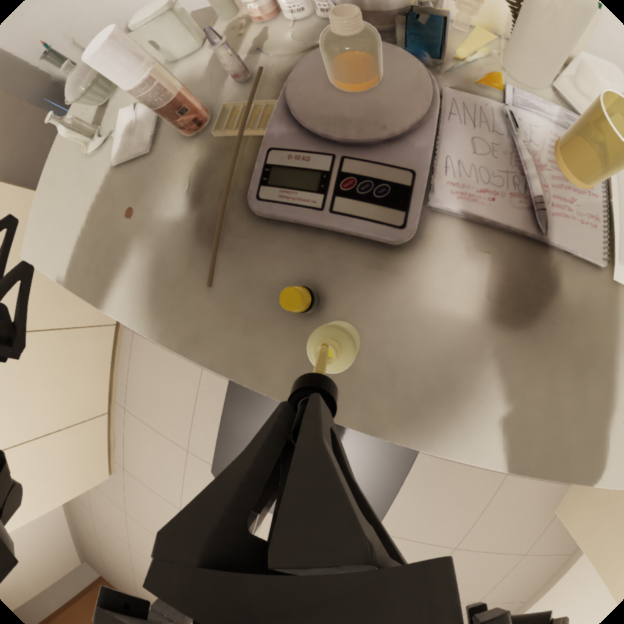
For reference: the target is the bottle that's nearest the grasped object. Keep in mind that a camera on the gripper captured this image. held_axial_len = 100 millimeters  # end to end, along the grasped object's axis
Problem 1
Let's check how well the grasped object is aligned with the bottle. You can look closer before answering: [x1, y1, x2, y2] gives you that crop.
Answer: [270, 300, 370, 400]
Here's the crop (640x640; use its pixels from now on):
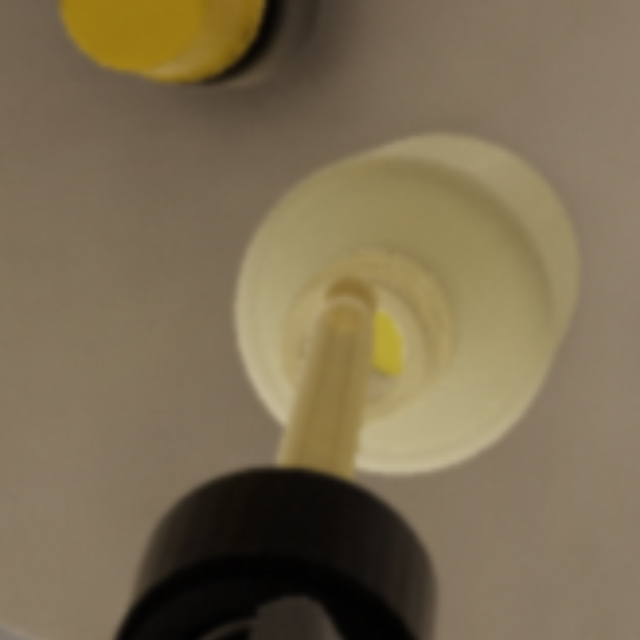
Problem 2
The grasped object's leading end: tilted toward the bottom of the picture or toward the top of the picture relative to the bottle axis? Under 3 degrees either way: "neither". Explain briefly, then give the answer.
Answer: Leading end at [351, 291]
50 mm back along its center line: [303, 523]
If it were straight, that would be at [235, 374]
The difference has a component of 150.6 px toward the bottom of the picture
At about 11.91 px/mm, that's 150.6 / 11.91 = 12.6 mm
Its tail end leans asin(12.6 / 50) = 15° that way, so its leading end points toward the top of the picture
Final answer: up
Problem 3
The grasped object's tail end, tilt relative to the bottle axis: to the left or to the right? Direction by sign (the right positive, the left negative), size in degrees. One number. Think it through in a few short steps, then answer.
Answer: Leading end at [351, 291]
50 mm back along its center line: [303, 523]
If it were straight, that would be at [235, 374]
The difference has a component of 63.1 px to the right
At about 11.98 px/mm, that's 63.1 / 11.98 = 5.3 mm
Its tail end leans asin(5.3 / 50) = 6° that way, so its leading end points to the left
Final answer: 6
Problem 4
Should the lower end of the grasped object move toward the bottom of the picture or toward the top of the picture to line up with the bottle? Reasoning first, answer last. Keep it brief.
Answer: Leading end at [351, 291], bottle at [351, 353]
Gap along the axis ≈ 2.7 mm
Pushed straight in, it lands at [356, 287]
Its miss has a component of 65.5 px toward the top of the picture
Scale that way ≈ 9.11 px/mm
Offset = 65.5 / 9.11 = 7.2 mm
Final answer: down
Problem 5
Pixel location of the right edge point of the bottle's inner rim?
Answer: [403, 355]
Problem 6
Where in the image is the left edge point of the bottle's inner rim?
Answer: [300, 351]
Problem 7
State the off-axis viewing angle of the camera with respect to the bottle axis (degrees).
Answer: 15 degrees
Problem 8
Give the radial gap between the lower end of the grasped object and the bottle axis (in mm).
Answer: 7.2 mm
